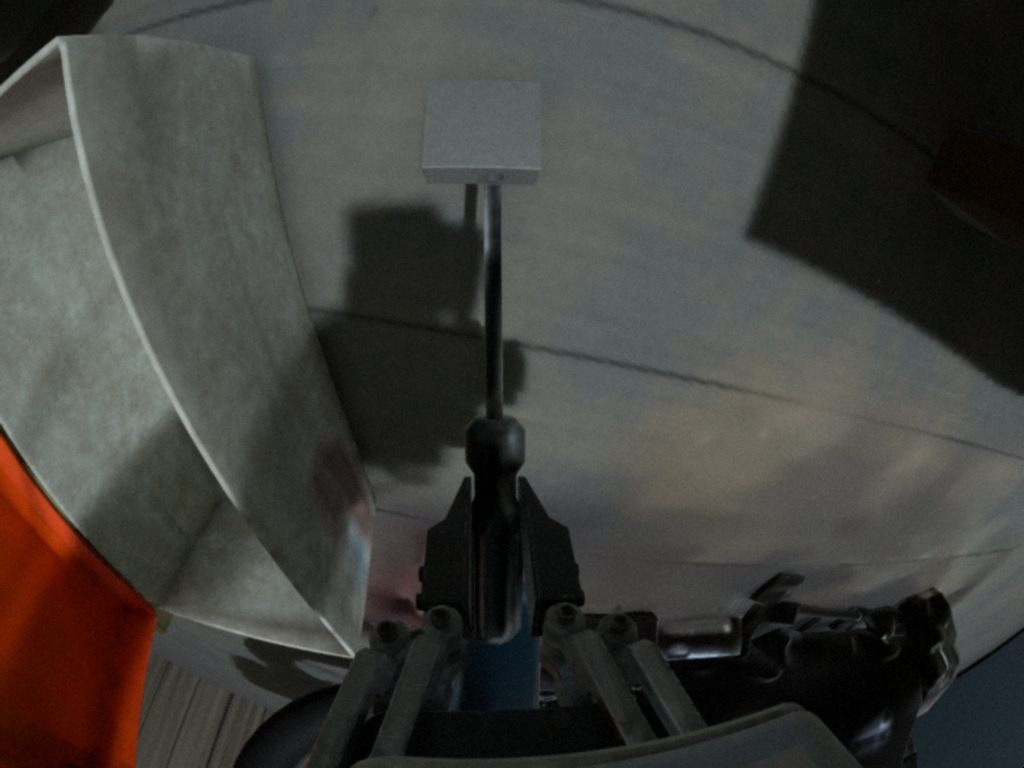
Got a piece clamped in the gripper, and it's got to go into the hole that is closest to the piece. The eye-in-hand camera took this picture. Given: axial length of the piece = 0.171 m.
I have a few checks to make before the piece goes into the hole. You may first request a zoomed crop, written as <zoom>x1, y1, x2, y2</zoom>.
<zoom>450, 160, 560, 270</zoom>
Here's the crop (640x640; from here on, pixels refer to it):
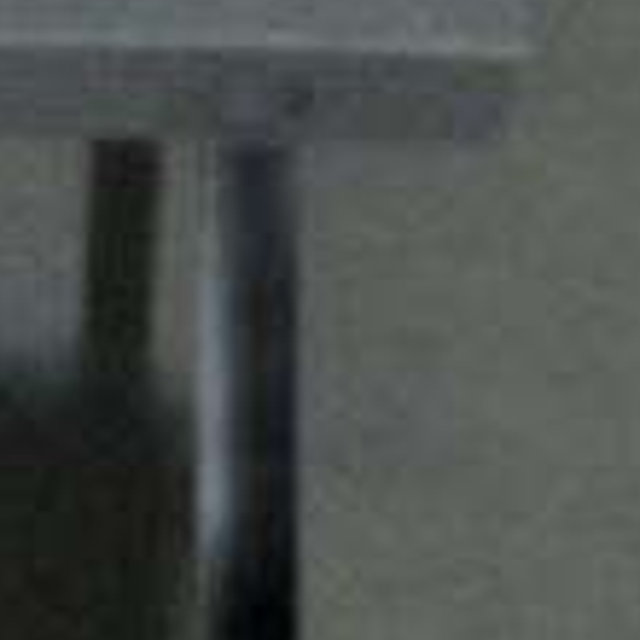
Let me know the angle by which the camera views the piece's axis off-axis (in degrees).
73
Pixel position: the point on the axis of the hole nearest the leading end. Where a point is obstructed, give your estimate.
[251, 131]
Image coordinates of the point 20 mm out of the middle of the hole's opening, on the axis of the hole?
[245, 428]
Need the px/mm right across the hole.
17.6
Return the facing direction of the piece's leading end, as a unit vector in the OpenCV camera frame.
[0.01, -0.99, -0.15]
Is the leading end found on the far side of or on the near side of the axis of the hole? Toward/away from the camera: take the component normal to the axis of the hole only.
Far side
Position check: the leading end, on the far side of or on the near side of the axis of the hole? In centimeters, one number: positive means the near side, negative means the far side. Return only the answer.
-0.2
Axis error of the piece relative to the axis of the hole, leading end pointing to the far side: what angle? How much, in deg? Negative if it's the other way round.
-4
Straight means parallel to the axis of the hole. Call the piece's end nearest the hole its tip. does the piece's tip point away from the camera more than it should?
no
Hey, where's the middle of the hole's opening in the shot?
[252, 99]
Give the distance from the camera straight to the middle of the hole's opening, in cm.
15.1 cm
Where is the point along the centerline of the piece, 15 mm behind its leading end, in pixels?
[245, 391]
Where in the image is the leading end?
[249, 144]
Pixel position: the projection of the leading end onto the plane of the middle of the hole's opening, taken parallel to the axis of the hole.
[250, 112]
